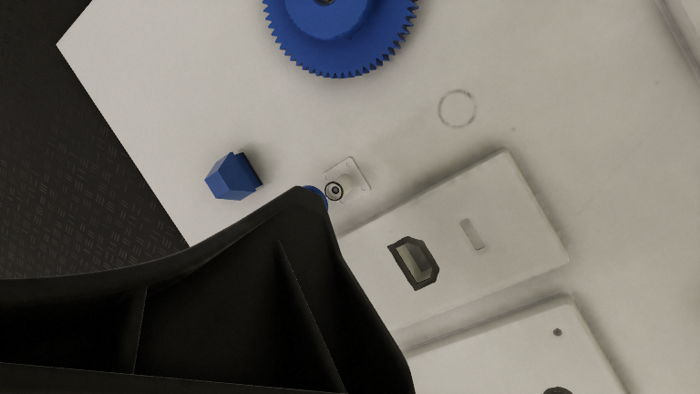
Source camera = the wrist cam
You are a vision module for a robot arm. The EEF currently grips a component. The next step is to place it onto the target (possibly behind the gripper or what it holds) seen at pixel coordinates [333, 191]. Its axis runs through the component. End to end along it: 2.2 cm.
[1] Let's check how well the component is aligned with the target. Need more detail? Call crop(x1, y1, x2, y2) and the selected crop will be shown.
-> crop(260, 130, 360, 230)
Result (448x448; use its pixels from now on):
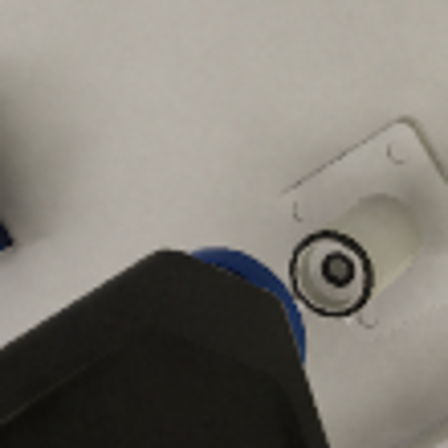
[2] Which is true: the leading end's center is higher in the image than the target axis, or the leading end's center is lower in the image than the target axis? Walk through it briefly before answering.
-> Leading end at (230, 329), target at (329, 276)
Gap along the axis ≈ 20.8 mm
Pushed straight on, it lands at (320, 262)
Its miss has a component of 12.7 px up in the image
Scale that way ≈ 10.37 px/mm
Offset = 12.7 / 10.37 = 1.2 mm
Answer: Higher
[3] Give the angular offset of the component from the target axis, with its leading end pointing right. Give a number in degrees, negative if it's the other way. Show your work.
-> Leading end at (230, 329)
10 mm back along its center line: (170, 370)
If it were straight, that would be at (179, 367)
The difference has a component of 9.6 px left
At about 11.62 px/mm, that's 9.6 / 11.62 = 0.8 mm
Its rear end leans asin(0.8 / 10) = 5° that way, so its leading end points right
Answer: 5
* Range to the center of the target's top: 17.9 cm
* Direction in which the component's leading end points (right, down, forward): [0.40, -0.31, 0.86]
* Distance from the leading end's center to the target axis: 1.5 mm
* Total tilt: 5°
